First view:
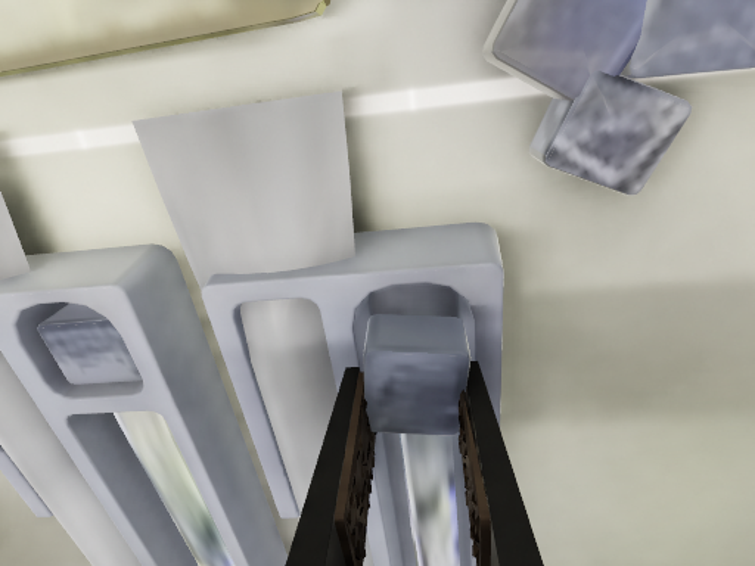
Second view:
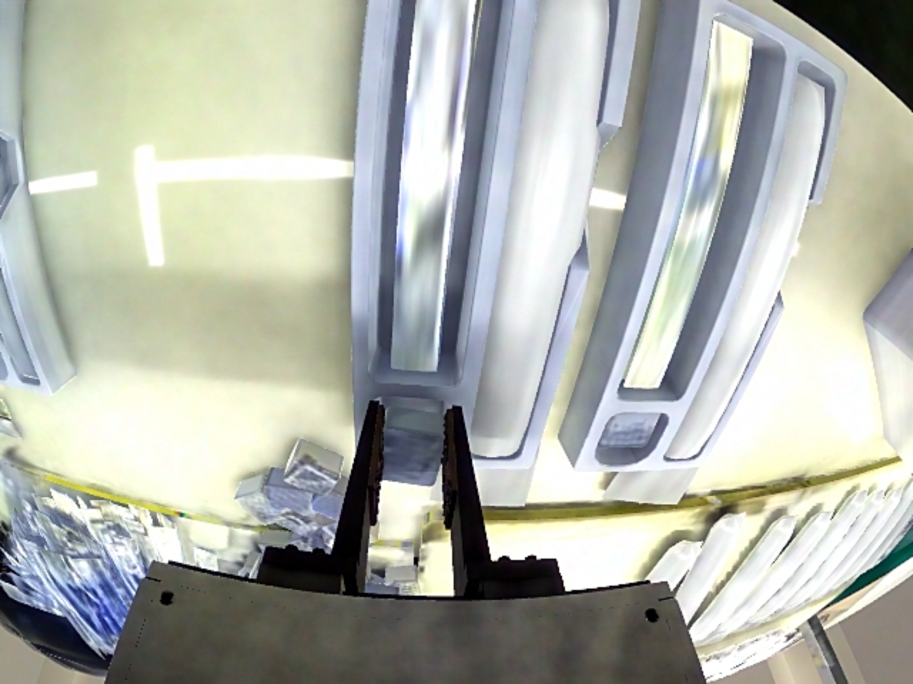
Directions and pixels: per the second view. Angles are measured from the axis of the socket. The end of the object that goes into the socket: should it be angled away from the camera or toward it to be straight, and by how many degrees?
Toward the camera, 4°

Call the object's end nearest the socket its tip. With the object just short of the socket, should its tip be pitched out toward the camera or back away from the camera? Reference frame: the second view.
Out toward the camera

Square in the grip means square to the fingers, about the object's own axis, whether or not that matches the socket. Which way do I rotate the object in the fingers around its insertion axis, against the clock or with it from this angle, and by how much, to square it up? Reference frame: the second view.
Against the clock, 7°

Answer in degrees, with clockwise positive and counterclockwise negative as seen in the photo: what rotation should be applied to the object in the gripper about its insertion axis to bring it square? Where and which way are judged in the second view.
-7°
